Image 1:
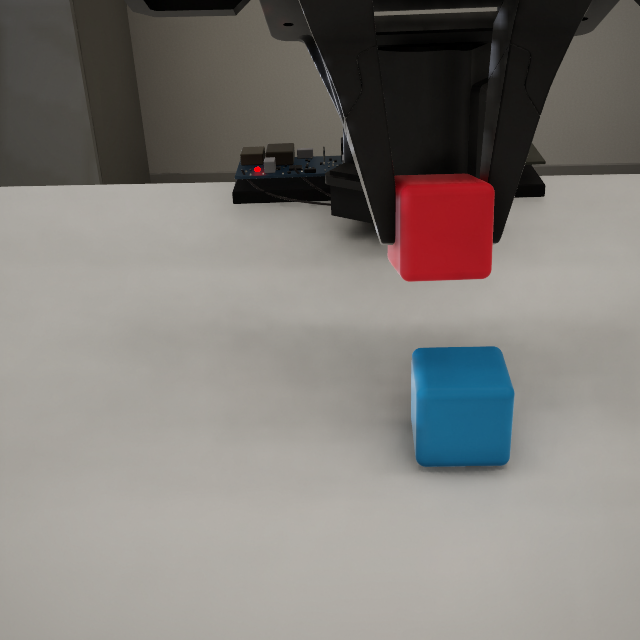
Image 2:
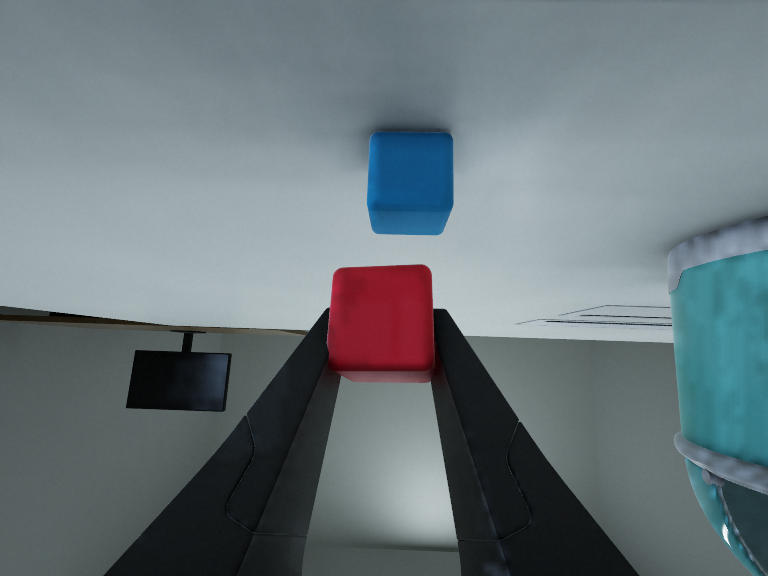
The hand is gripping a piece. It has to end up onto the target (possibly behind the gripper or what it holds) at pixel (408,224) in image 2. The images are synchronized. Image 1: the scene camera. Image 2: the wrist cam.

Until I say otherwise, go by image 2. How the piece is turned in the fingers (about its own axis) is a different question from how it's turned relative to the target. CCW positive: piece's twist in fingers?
+7°
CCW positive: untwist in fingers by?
-7°
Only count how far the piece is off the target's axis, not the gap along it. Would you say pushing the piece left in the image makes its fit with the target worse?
Yes
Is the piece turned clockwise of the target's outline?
No.
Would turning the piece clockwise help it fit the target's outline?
Yes.
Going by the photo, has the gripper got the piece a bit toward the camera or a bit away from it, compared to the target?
A bit toward the camera, 13.7 mm.
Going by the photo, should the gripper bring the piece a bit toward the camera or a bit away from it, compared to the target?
A bit away from the camera, 13.7 mm.
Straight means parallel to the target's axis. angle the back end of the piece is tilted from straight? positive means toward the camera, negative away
+12°
